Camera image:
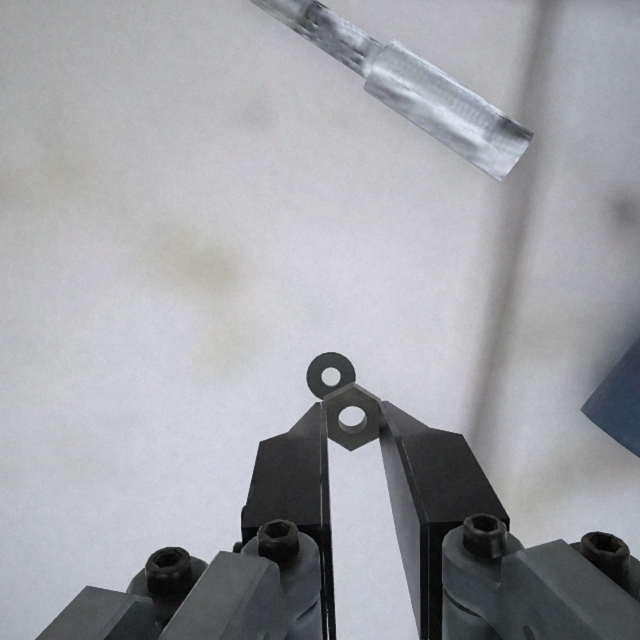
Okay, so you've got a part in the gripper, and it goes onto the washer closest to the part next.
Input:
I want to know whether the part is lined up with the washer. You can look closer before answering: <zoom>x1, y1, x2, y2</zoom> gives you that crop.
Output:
<zoom>260, 330, 430, 500</zoom>
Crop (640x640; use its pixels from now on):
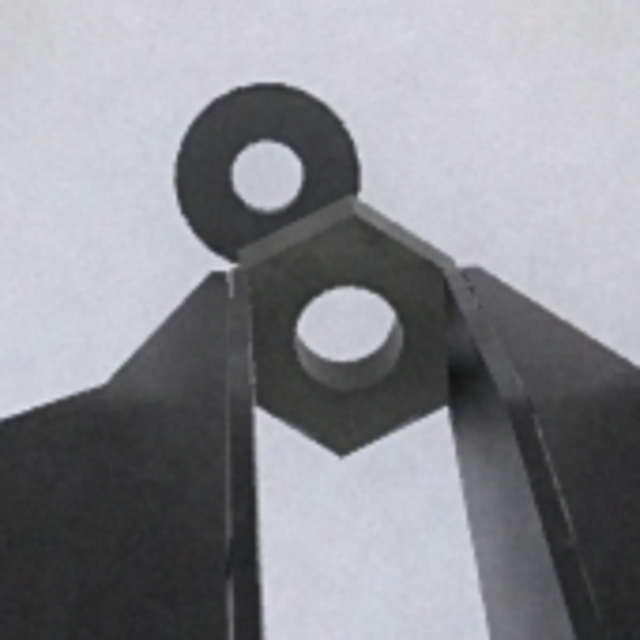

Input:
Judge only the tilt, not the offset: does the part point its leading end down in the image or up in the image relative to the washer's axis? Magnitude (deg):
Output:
up, 10°

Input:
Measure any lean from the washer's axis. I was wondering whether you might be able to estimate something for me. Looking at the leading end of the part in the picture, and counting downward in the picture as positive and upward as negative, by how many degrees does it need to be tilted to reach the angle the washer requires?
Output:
+10°

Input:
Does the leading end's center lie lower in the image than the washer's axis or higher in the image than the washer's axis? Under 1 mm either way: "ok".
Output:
lower

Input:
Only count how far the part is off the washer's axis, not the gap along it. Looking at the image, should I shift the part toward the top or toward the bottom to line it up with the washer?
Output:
Shift it toward the top of the image.

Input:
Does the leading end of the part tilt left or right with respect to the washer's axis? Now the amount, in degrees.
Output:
left, 1°

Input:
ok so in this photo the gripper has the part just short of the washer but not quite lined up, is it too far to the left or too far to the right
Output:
too far to the right

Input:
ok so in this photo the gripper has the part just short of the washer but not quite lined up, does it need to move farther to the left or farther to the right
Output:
farther to the left
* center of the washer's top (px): (266, 177)
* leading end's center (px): (343, 309)
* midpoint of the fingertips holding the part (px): (343, 302)
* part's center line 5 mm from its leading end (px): (347, 333)

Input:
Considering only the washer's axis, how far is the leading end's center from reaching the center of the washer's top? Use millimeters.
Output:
Hard to tell from nearly end-on: about 2 to 18 mm. A look from the side would help.
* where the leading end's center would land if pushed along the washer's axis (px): (340, 296)
